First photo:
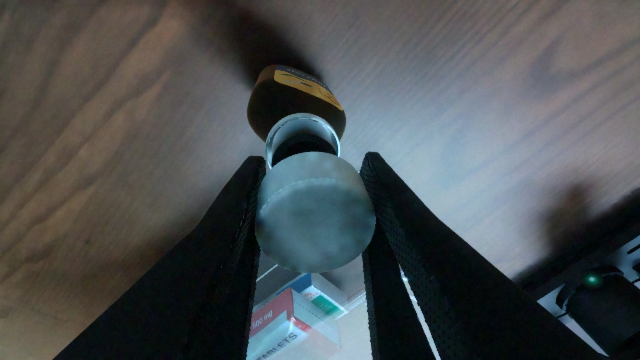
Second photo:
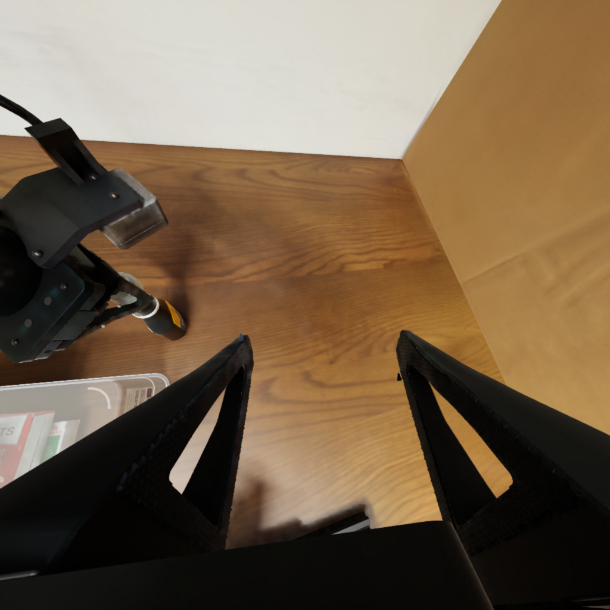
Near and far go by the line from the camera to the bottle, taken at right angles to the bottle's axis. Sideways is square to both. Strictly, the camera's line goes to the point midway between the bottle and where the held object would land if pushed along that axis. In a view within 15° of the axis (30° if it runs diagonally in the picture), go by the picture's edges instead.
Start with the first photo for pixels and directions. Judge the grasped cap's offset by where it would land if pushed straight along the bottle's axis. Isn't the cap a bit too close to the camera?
Yes
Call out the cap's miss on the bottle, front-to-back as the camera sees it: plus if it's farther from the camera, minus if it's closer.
-2.4 mm
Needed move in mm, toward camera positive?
-2.4 mm
